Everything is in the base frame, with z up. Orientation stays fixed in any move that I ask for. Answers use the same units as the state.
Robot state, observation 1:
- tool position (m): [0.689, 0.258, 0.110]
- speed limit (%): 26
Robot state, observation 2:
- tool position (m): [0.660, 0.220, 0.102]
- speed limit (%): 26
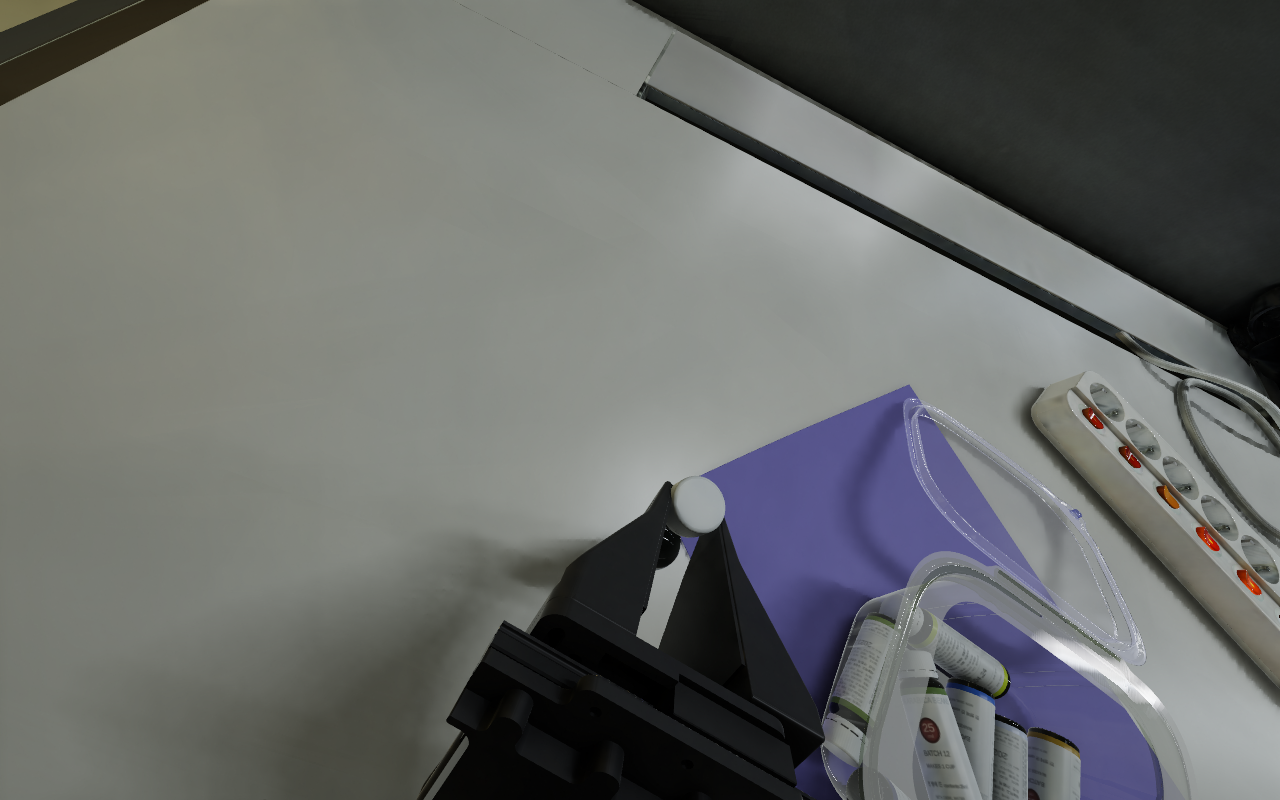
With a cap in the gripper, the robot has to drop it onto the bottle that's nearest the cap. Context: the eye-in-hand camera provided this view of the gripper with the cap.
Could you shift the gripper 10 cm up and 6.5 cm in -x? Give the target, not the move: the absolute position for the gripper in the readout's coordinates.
[0.595, 0.220, 0.202]
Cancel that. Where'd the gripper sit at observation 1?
[0.689, 0.258, 0.110]
